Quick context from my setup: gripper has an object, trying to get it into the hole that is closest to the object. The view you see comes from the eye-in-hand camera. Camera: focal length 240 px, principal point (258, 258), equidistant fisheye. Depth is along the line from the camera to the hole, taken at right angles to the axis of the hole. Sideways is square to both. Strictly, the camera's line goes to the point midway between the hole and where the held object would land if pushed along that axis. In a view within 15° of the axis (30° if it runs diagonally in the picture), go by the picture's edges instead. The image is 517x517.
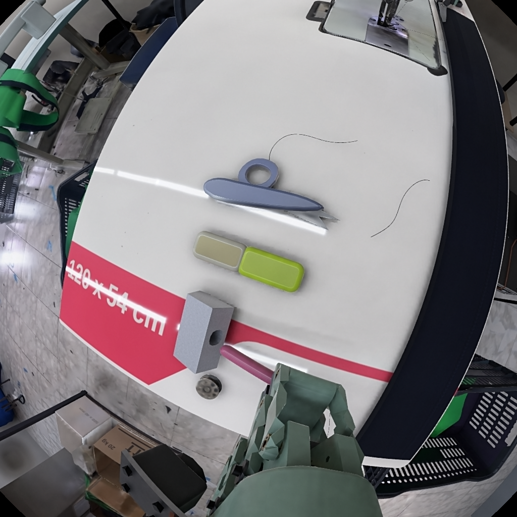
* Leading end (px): (221, 347)
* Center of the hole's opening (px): (216, 337)
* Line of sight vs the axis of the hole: 54 degrees
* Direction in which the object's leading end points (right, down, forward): [-0.82, -0.33, 0.46]
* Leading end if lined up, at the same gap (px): (227, 344)
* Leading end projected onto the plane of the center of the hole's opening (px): (210, 340)

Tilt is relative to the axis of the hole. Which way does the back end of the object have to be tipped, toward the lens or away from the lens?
Toward the lens

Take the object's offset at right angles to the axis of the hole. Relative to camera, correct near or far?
Far

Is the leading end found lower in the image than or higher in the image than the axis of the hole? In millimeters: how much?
Lower, 4 mm
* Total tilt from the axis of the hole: 8 degrees
